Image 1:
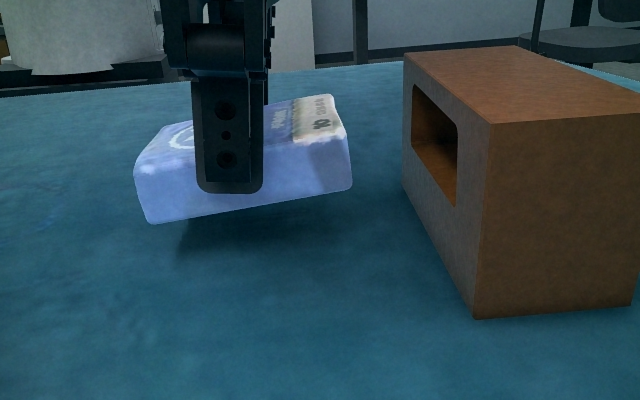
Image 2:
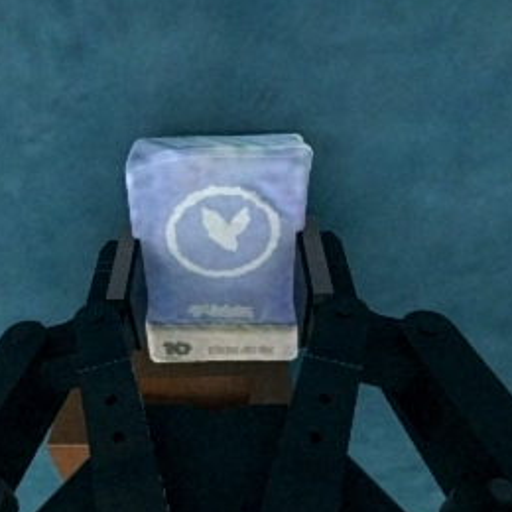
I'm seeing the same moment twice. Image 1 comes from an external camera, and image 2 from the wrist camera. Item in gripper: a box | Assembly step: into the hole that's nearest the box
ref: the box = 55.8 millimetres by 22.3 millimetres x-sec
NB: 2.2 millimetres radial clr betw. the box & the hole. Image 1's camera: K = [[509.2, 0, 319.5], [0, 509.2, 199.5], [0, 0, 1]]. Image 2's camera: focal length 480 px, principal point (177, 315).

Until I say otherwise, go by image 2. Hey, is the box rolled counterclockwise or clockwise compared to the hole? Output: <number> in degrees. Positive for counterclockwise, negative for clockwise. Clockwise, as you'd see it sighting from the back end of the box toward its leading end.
0

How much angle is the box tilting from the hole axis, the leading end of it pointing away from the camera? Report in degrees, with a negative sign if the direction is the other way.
-7

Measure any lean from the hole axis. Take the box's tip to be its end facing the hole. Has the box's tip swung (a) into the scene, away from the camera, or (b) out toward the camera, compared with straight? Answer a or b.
b

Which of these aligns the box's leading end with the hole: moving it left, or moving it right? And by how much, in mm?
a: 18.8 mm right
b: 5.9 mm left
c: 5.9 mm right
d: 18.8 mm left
d

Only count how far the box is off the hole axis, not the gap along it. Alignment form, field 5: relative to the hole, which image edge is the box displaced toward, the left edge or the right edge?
Right edge

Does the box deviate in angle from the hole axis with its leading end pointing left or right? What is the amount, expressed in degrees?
left, 2 deg

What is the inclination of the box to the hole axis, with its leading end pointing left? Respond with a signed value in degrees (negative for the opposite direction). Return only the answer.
2

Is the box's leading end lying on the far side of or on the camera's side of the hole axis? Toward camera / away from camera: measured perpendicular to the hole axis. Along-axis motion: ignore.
far side
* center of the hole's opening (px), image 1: (431, 137)
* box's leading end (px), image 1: (343, 135)
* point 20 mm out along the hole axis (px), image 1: (375, 142)
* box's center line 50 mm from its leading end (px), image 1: (217, 159)
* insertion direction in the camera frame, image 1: [1.00, -0.08, 0.04]
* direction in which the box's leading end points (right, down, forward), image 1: [0.98, -0.19, -0.03]
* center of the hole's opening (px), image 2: (179, 401)
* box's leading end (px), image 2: (221, 346)
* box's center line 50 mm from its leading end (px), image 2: (217, 222)
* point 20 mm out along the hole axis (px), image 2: (174, 369)
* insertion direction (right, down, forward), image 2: [0.10, 0.75, 0.65]
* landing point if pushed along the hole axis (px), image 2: (223, 395)
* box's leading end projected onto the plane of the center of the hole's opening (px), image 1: (418, 129)
